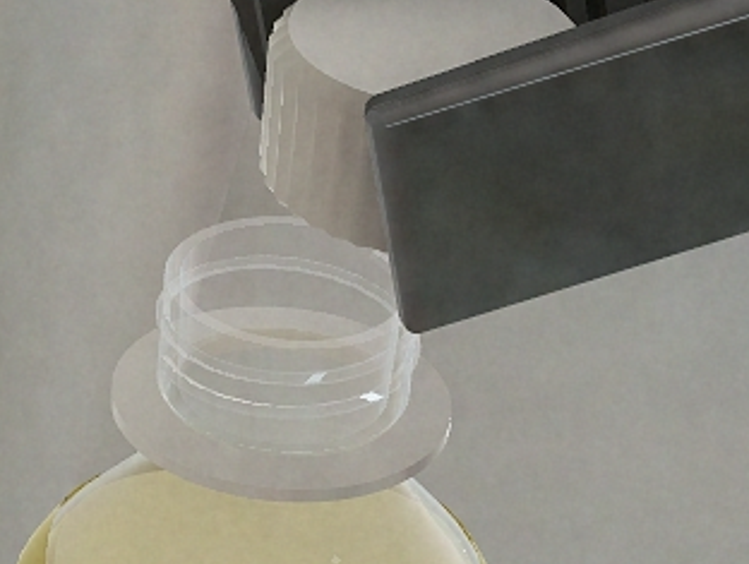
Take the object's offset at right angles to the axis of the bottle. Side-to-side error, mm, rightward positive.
11.2 mm
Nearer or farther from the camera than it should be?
nearer
